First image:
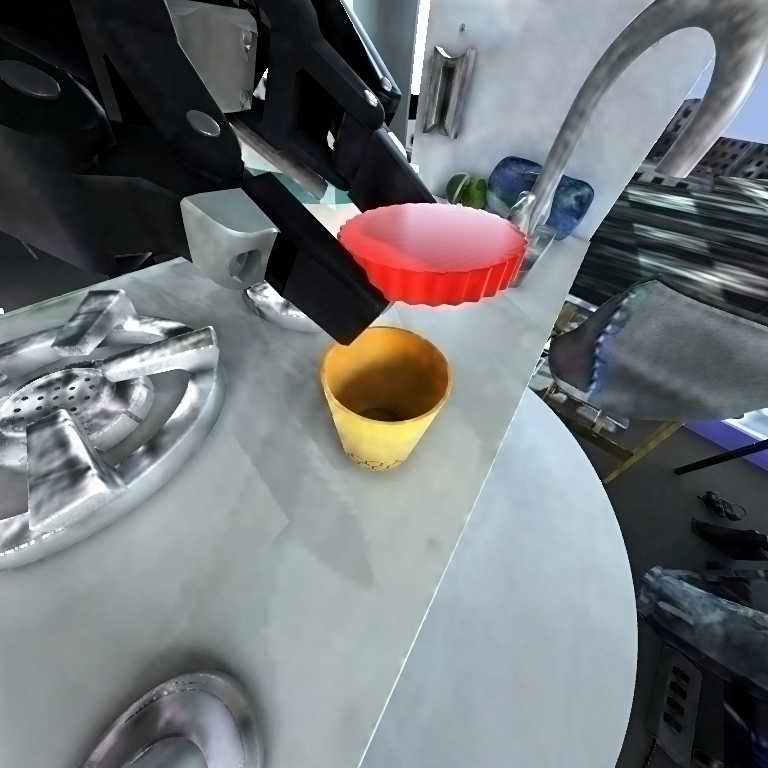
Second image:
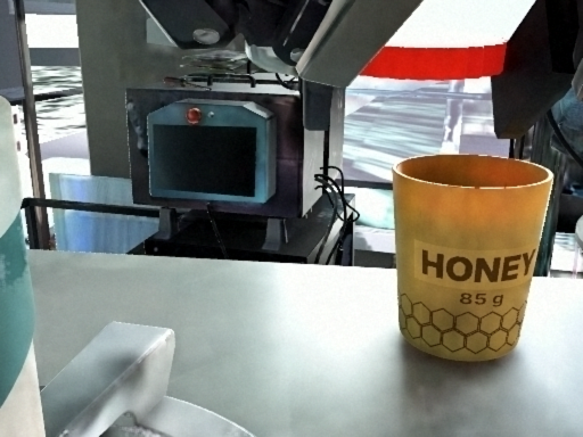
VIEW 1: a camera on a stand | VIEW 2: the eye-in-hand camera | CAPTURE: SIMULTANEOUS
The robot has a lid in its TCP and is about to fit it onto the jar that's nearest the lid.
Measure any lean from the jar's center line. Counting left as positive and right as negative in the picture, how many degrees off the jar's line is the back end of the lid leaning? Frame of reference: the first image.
5°
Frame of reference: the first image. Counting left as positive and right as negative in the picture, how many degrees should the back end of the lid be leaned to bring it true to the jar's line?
-5°
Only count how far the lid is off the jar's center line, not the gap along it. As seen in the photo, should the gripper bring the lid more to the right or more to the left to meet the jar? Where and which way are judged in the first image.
It should bring it more to the left.
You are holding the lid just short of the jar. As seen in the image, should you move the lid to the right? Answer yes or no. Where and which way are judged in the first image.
No
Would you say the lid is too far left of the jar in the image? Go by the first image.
No
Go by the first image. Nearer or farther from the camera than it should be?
farther
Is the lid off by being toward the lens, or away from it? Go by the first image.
Away from the lens, 18.3 mm.
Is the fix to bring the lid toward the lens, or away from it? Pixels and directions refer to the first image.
Toward the lens, 18.3 mm.
